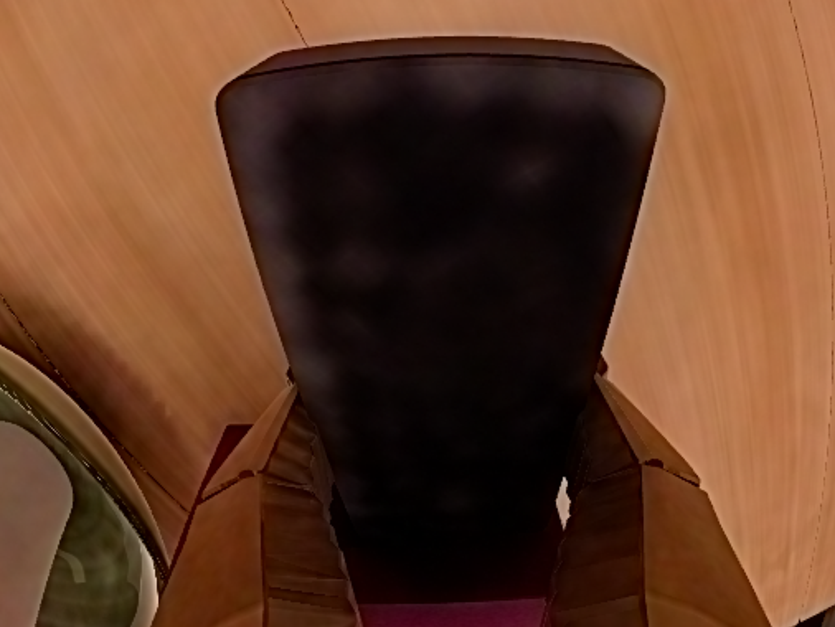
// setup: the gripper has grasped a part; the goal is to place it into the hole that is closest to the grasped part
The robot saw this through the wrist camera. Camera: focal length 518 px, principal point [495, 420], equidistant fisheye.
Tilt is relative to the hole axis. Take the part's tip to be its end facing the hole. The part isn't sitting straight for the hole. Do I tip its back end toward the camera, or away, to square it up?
Away

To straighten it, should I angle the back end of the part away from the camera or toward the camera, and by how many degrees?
Away from the camera, 12.5 degrees
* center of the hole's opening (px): [343, 510]
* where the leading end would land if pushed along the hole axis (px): [450, 510]
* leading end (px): [451, 501]
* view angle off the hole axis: 44.1°
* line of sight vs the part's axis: 31.5°
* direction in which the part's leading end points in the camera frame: [-0.04, 0.65, 0.76]
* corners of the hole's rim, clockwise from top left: [260, 476], [440, 476], [445, 546], [239, 544]
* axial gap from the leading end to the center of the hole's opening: 4.3 mm
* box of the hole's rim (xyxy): [239, 476, 445, 546]

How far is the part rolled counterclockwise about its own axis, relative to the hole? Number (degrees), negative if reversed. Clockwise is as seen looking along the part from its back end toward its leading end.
-1.2
